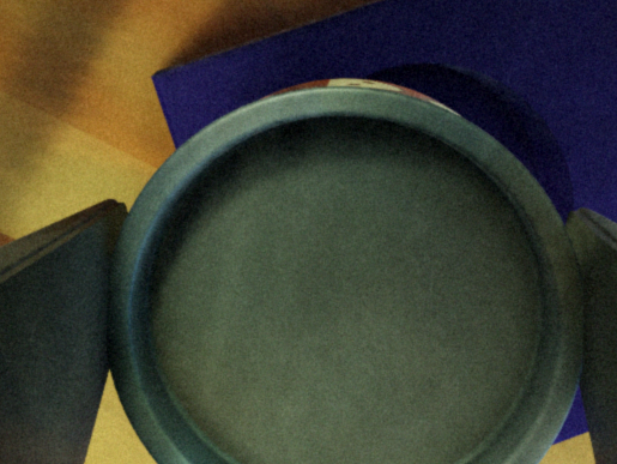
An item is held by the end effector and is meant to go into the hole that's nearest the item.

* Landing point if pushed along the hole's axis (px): [318, 224]
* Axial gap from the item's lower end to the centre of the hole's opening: 37.3 mm
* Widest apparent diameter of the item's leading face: 372 px
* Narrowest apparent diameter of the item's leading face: 359 px

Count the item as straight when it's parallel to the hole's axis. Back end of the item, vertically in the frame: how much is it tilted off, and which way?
3°, down

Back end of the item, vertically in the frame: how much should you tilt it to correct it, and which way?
3°, up
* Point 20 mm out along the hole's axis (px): [450, 234]

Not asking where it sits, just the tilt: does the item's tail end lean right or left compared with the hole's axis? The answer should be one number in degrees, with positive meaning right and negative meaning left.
-10

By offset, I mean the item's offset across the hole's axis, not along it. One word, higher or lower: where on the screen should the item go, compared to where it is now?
higher

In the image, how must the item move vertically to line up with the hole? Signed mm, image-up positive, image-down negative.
+1.1 mm
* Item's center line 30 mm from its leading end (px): [341, 321]
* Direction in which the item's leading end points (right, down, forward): [0.07, -0.13, 0.99]
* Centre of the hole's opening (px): [425, 216]
